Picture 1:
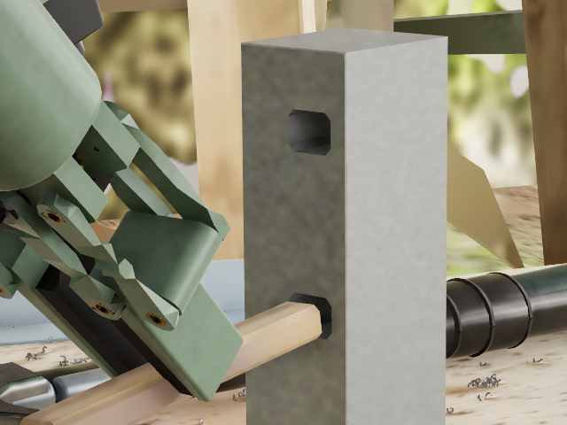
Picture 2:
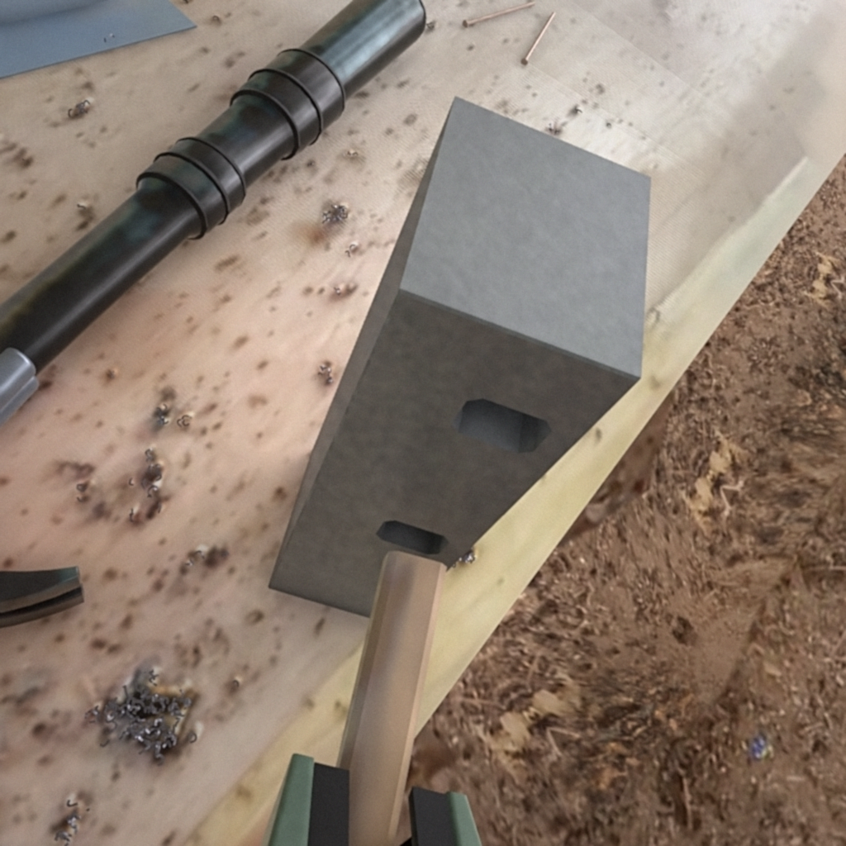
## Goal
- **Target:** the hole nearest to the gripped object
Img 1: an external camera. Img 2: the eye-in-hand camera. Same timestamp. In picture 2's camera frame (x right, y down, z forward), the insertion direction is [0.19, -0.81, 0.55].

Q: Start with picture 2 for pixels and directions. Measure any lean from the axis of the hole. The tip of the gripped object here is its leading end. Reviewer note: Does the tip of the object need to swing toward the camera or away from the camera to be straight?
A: The tip needs to swing 5° away from the camera.

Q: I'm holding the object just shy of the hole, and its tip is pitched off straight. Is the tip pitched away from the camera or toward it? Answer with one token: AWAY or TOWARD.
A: TOWARD

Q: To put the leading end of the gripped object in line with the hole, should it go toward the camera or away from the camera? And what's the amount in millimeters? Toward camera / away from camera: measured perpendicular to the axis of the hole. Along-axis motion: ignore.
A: toward, 0.1 mm

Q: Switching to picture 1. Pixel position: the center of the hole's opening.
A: (310, 315)

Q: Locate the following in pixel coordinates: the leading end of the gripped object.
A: (302, 319)

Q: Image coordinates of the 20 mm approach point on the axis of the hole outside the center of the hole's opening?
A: (269, 328)

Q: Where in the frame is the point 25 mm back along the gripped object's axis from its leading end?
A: (251, 342)

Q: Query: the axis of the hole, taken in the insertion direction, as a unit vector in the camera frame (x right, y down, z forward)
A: [0.65, -0.16, 0.74]

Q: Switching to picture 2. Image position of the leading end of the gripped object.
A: (414, 562)

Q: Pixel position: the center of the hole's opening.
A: (412, 537)

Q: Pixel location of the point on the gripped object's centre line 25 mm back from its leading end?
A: (393, 663)

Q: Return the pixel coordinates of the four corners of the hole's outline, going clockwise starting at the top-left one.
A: (386, 517), (452, 538), (435, 557), (373, 537)

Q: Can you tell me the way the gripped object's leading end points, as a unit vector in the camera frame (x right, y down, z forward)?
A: [0.20, -0.86, 0.47]

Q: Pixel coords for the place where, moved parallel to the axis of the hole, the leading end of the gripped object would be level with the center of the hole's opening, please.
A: (419, 539)

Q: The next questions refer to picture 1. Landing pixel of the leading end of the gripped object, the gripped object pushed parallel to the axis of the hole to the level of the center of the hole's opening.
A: (315, 315)
